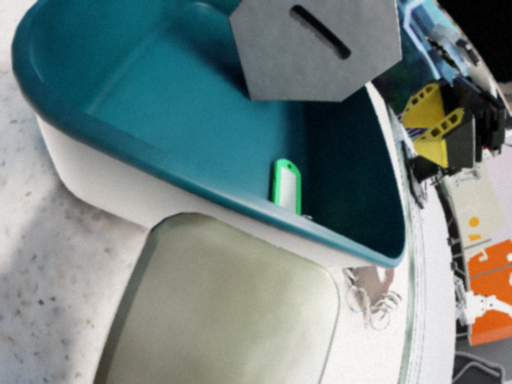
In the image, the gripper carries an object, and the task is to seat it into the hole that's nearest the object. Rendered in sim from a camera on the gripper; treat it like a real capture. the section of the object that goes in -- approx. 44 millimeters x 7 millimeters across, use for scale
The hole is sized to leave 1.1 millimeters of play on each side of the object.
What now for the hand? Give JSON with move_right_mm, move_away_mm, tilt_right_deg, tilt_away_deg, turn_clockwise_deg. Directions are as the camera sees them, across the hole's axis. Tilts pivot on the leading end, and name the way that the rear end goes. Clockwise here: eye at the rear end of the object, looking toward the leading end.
{"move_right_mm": 22.4, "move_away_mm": 7.9, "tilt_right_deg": 10, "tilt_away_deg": 3, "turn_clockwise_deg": 12}
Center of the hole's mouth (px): [322, 33]
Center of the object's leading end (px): [265, 242]
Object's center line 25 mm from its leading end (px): [227, 359]
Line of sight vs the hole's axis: 22 degrees
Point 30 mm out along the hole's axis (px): [329, 54]
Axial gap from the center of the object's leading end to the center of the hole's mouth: 121.1 mm
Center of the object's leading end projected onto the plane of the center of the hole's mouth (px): [281, 25]
